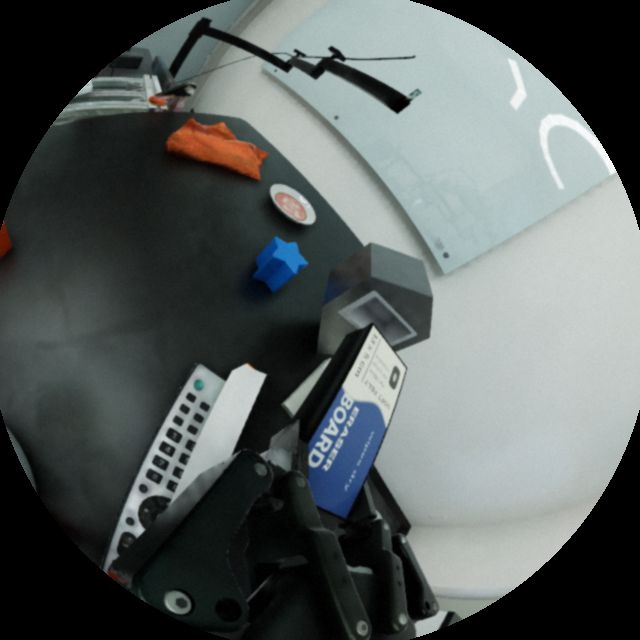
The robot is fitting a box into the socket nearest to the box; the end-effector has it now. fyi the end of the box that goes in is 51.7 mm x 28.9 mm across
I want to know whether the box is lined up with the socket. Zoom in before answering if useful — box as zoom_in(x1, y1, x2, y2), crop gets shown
zoom_in(150, 250, 440, 540)
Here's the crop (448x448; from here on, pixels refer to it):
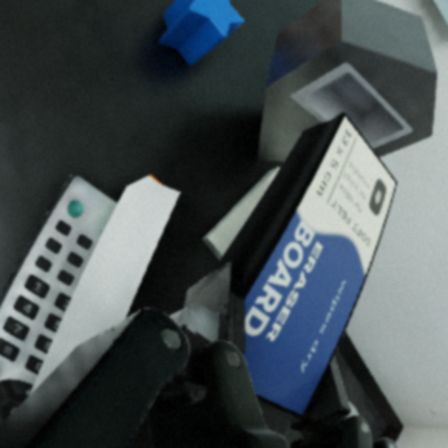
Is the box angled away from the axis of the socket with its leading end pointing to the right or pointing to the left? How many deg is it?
right, 15°
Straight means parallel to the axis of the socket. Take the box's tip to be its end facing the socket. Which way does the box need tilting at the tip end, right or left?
Left
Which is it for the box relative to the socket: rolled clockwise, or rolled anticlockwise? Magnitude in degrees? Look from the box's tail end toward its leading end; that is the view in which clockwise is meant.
anticlockwise, 1°
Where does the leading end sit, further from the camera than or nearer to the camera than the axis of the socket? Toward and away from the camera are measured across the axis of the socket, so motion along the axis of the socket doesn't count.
further
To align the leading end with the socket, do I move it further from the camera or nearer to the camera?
nearer
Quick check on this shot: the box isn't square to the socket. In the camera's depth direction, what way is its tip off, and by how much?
Away from the camera, 12°
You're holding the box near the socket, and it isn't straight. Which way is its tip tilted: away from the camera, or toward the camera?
away
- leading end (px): (351, 156)
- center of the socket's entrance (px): (355, 114)
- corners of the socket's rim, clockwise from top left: (300, 99), (348, 71), (405, 128), (360, 147)
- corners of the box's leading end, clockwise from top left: (303, 128), (345, 109), (398, 182), (356, 193)
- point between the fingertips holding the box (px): (263, 316)
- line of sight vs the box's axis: 46°
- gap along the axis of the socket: 23.6 mm
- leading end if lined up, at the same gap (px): (355, 149)
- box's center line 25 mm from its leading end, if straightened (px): (350, 198)
